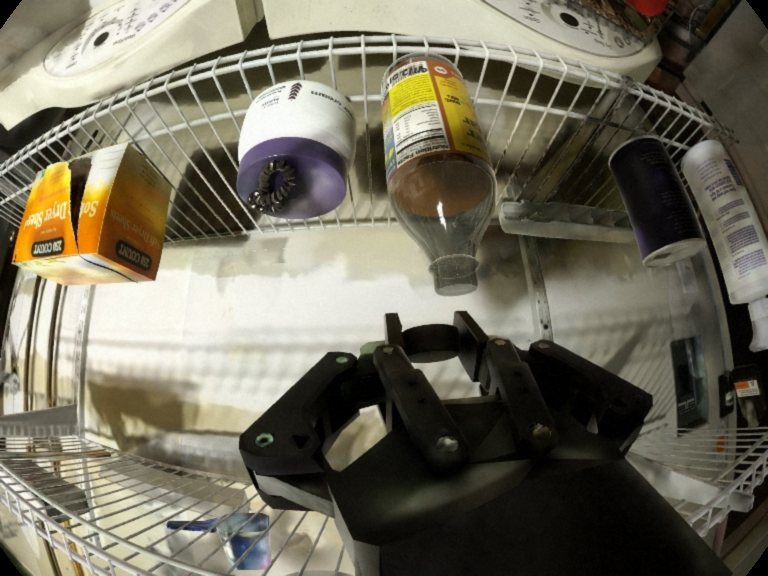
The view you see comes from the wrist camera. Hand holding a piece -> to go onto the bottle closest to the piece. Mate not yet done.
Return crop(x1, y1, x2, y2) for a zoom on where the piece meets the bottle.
crop(350, 220, 520, 390)
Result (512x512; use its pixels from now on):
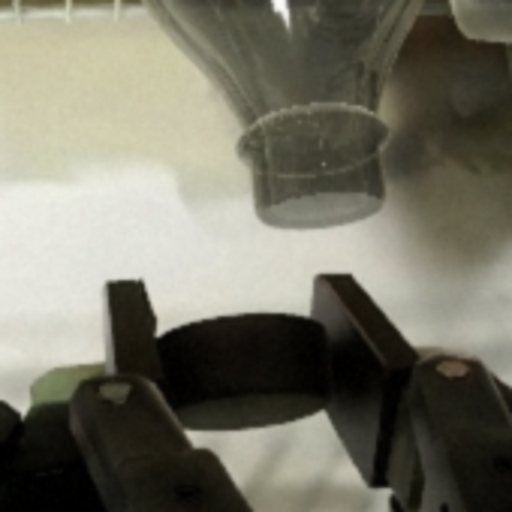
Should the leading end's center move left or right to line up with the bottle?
Right
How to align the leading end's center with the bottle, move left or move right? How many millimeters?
Right, 16.4 mm
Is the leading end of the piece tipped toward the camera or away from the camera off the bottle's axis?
Away
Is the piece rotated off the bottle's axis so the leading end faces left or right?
Left
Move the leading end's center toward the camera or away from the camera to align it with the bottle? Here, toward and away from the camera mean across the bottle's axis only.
Away
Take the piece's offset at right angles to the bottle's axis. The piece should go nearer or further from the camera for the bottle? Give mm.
Further, 8.4 mm.
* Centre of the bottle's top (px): (320, 213)
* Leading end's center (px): (238, 340)
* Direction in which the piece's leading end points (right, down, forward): [-0.05, -0.90, 0.43]
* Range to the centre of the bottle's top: 17.7 cm
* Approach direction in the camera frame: [-0.03, -0.95, 0.31]
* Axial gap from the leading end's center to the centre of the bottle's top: 23.7 mm
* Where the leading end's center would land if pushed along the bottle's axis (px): (229, 207)
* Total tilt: 7°
